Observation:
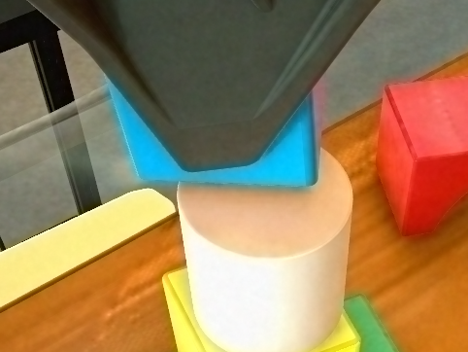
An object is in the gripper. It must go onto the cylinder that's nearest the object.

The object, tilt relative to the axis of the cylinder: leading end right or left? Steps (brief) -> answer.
Leading end at (235, 118)
10 mm back along its center line: (228, 71)
If it were straight, that would be at (232, 69)
The difference has a component of 4.8 px left
At about 6.45 px/mm, that's 4.8 / 6.45 = 0.7 mm
Its tail end leans asin(0.7 / 10) = 4° that way, so its leading end points right
Answer: right

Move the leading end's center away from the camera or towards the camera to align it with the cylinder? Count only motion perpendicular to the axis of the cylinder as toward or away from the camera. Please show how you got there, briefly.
Leading end at (235, 118), cylinder at (266, 191)
Gap along the axis ≈ 3.4 mm
Pushed straight on, it lands at (236, 133)
Its miss has a component of 57.6 px away from the camera
Scale that way ≈ 4.35 px/mm
Offset = 57.6 / 4.35 = 13.2 mm
Answer: towards

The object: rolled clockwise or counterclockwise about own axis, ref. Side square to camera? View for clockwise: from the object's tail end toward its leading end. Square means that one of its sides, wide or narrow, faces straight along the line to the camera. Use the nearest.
clockwise

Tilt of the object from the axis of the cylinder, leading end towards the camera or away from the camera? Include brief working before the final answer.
Leading end at (235, 118)
10 mm back along its center line: (228, 71)
If it were straight, that would be at (232, 69)
The difference has a component of 1.5 px towards the camera
At about 4.27 px/mm, that's 1.5 / 4.27 = 0.4 mm
Its tail end leans asin(0.4 / 10) = 2° that way, so its leading end points away from the camera
Answer: away

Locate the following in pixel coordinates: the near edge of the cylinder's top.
(270, 260)

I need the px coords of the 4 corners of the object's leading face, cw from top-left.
(161, 54), (327, 61), (317, 188), (134, 181)

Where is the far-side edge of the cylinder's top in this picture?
(262, 129)

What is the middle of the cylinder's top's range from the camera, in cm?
14.8 cm

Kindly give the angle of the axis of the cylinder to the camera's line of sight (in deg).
43°

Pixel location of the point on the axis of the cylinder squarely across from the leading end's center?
(265, 176)
